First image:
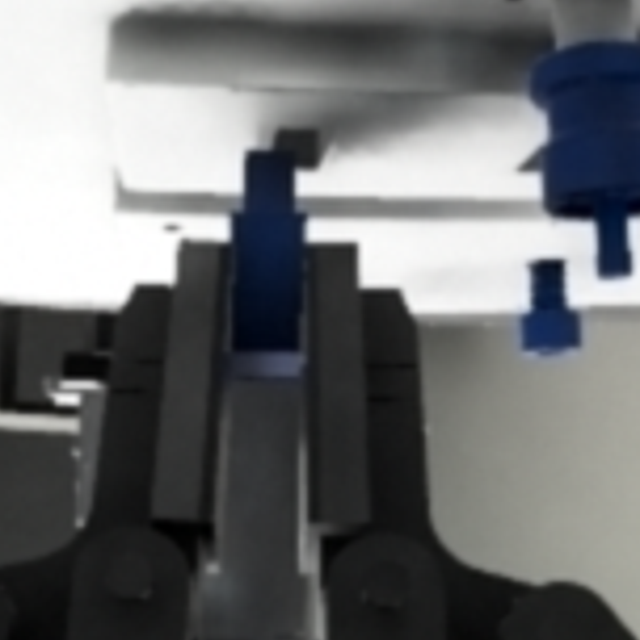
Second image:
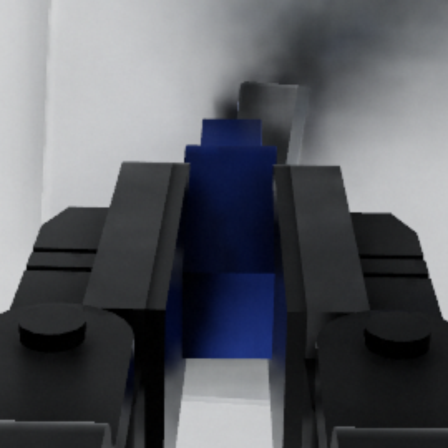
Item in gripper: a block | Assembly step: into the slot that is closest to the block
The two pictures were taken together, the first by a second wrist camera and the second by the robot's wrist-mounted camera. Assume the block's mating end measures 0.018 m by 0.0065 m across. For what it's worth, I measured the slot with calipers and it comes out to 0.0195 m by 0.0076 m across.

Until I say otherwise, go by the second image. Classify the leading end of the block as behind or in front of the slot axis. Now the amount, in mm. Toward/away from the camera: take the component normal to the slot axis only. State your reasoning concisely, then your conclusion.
The second image: leading end at (231, 192), slot at (265, 153)
The first image: leading end at (270, 183), slot at (299, 151)
Let g be the gap along the axis, d the offset away from the second image's camera, and s the offset to the right in the second image
s ≈ -3.9 mm
In the second image it looks 4.2 mm out along the axis: 0.63 g + 0.77 d + 0.01 s = 4.2
In the first image it looks 4.4 mm out along the axis: 0.96 g + 0.28 d = 4.4
Solving: g = 3.9 mm, d = 2.3 mm
Answer: Behind, 2.3 mm
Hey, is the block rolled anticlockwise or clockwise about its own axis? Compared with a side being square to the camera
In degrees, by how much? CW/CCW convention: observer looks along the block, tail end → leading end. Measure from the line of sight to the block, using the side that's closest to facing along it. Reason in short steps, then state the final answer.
Across its leading end, its midline runs from (202, 192) to (260, 193)
Square to the camera, that would run from (202, 191) to (260, 193)
So it's rolled about 1° anticlockwise
Answer: Anticlockwise, 1°
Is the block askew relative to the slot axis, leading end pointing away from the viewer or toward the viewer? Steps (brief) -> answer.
Leading end at (231, 192)
20 mm back along its center line: (228, 284)
If it were straight, that would be at (231, 322)
The difference has a component of 34.3 px toward the viewer
At about 7.19 px/mm, that's 34.3 / 7.19 = 4.8 mm
Its tail end leans asin(4.8 / 20) = 14° that way, so its leading end points away from the viewer
Answer: Away
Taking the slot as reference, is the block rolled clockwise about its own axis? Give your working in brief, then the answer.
Across its leading end, its midline runs from (202, 192) to (260, 193)
Matched to the slot, that would run from (202, 190) to (260, 195)
So it's rolled about 5° anticlockwise
Answer: No
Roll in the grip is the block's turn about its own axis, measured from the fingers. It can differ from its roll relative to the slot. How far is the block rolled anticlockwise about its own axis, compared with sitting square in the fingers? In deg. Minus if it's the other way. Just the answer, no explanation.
1
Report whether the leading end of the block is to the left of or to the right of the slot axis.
Left
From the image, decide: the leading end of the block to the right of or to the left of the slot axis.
Left
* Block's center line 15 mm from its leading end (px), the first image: (268, 285)
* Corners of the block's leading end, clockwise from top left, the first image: (245, 149), (295, 150), (294, 214), (248, 213)
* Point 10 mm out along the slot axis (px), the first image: (299, 223)
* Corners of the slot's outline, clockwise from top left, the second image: (241, 81), (310, 87), (289, 220), (224, 216)
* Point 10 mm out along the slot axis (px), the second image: (267, 212)
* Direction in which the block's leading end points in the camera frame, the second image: [-0.01, -0.36, 0.93]
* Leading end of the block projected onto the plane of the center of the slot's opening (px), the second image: (231, 170)
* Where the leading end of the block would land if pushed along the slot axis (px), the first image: (271, 156)
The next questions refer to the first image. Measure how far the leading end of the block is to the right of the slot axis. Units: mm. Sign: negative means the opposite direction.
-3.9
